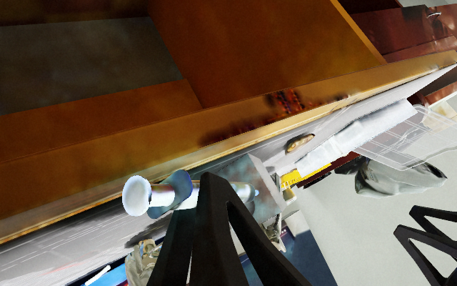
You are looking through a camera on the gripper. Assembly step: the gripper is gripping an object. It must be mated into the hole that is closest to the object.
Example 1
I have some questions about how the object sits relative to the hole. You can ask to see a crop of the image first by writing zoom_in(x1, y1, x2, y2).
zoom_in(200, 130, 310, 240)
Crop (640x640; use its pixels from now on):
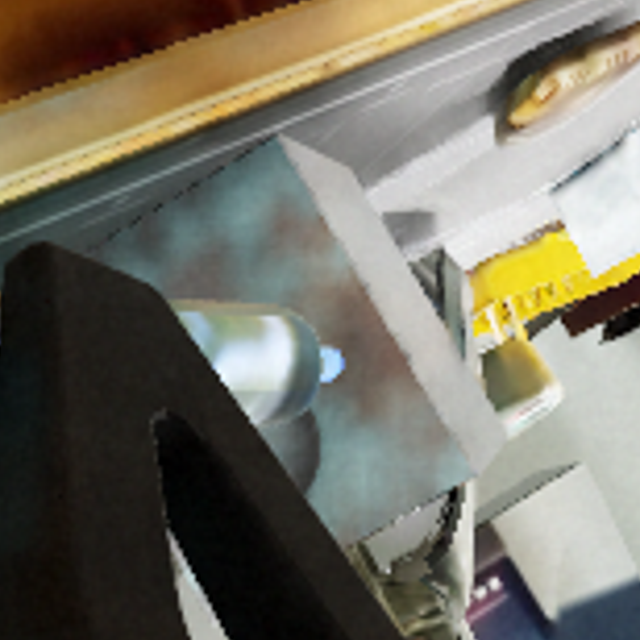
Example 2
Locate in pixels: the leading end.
(328, 362)
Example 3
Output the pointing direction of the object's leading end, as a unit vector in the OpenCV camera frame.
[0.54, 0.14, 0.83]
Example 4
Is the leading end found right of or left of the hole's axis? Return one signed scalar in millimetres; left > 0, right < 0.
-9.7
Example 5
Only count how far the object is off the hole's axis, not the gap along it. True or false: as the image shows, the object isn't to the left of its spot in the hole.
True
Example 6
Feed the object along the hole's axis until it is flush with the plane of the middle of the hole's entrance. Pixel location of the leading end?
(339, 360)
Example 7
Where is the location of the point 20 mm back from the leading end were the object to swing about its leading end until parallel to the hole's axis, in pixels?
(289, 371)
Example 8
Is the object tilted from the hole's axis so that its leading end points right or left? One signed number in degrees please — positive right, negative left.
16
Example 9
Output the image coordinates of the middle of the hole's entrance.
(250, 445)
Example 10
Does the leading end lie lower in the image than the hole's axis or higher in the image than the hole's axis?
Higher
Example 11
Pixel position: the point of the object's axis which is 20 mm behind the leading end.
(230, 364)
